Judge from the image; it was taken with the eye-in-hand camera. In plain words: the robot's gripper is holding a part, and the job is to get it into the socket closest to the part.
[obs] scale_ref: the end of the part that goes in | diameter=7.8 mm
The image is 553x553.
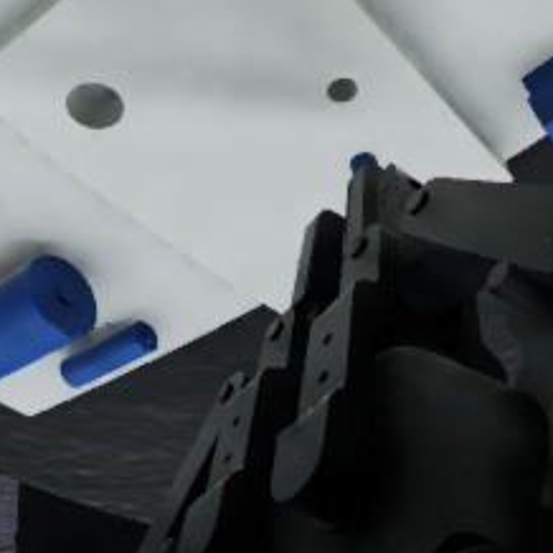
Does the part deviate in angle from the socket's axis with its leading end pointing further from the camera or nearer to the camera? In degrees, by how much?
Unclear from this view: somewhere between 29° nearer and 6° further. I'd look again from closer, or from another side.
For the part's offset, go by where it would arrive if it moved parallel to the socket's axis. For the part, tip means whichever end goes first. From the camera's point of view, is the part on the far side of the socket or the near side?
The far side
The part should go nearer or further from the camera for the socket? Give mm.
Nearer, 10 mm.
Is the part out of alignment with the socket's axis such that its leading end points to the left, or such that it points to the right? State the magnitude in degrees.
Hard to tell from this view: probably between 23° left and 12° right. I'd look again from closer, or from another side.
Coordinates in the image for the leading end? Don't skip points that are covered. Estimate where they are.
(362, 161)
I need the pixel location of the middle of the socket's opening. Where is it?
(342, 90)
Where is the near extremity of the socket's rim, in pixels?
(339, 79)
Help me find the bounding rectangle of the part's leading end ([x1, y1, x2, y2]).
[349, 151, 376, 171]
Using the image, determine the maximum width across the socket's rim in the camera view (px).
30
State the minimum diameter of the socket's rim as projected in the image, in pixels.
23
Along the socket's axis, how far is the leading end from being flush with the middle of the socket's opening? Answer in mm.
20 mm
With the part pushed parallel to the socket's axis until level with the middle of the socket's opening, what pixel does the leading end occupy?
(350, 115)
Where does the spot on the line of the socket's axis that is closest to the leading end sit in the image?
(355, 136)
